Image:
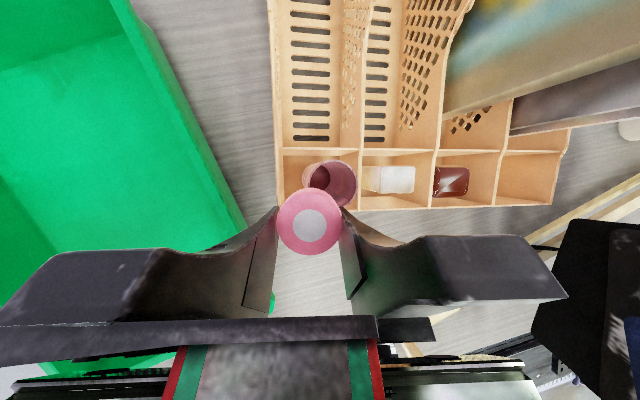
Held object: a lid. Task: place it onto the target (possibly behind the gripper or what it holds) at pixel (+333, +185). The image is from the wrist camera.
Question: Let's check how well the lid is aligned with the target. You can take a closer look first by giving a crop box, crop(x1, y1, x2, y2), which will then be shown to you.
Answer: crop(220, 90, 400, 270)
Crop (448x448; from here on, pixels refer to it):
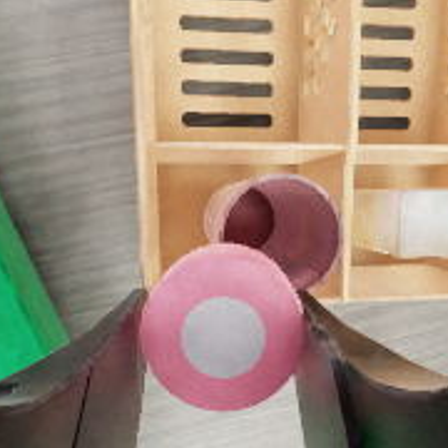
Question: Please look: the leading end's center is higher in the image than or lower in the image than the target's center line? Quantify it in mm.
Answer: lower, 22.9 mm
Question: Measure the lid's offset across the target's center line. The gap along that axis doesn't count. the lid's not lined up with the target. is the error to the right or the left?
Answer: to the left
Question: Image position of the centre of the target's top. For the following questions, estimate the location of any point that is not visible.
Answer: (282, 238)
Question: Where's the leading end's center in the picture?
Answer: (225, 314)
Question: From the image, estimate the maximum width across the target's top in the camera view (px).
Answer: 129 px
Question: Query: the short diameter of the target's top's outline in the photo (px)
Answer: 124 px
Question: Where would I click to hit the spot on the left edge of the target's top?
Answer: (217, 238)
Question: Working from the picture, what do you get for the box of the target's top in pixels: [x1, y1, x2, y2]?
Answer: [218, 173, 343, 300]
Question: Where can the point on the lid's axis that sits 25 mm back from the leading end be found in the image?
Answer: (223, 338)
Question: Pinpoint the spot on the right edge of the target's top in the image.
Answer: (344, 237)
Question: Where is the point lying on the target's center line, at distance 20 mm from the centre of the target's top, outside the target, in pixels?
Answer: (297, 244)
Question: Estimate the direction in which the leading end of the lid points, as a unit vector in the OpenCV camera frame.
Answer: [-0.03, -0.16, 0.99]
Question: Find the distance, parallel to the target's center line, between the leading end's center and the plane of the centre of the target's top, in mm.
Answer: Unclear when looking along the axis: about 0 to 14 mm. A look from the side would help.
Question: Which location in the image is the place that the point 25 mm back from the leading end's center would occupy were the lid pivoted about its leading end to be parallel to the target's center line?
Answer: (233, 338)
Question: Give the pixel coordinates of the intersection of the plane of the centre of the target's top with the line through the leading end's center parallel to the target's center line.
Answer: (223, 308)
